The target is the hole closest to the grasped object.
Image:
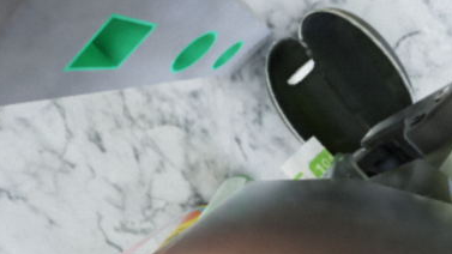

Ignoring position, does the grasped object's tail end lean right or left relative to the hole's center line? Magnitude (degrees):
Left, 1°

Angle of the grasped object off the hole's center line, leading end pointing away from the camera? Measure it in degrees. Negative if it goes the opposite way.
13

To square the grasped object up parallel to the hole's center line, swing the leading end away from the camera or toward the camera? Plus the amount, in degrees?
Toward, 13°

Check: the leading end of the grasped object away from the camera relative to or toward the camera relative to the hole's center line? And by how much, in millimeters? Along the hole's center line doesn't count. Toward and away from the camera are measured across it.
Unclear from this view: somewhere between 2.0 mm toward and 8.0 mm away. I'd look again from closer, or from another side.

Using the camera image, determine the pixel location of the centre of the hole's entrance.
x=194, y=52

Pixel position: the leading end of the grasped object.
x=296, y=151

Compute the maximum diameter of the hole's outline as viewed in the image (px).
54 px

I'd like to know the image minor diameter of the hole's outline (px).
16 px

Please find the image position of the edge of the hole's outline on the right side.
x=214, y=34

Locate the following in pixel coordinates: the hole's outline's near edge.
x=188, y=46

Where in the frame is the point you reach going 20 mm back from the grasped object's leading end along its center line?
x=319, y=175

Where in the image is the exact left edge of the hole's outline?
x=174, y=70

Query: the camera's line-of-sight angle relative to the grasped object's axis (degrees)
89°

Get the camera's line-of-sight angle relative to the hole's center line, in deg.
74°

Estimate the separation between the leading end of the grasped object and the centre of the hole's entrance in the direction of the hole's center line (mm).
82.8 mm

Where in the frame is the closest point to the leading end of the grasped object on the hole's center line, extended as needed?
x=293, y=155

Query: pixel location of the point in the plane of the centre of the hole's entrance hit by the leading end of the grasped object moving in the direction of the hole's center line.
x=199, y=49
